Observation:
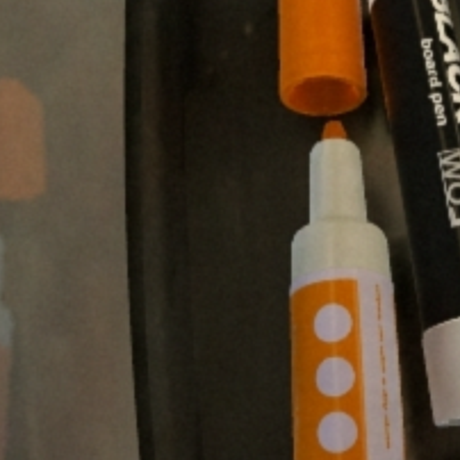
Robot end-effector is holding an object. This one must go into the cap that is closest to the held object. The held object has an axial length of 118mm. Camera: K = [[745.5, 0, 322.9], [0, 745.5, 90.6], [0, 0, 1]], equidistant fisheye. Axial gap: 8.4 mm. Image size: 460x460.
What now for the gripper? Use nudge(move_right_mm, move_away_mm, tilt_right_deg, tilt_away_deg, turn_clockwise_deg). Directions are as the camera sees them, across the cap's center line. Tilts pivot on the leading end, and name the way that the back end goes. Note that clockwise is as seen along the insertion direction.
nudge(-1.9, 5.0, 0, 10, 0)
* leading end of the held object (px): (333,123)
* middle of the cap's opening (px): (323,96)
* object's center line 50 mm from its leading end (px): (341,376)
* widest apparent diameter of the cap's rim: 68 px
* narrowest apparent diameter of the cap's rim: 32 px
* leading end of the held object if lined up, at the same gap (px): (324,134)
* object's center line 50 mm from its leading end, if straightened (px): (341,386)
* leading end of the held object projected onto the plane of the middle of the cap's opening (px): (332,84)
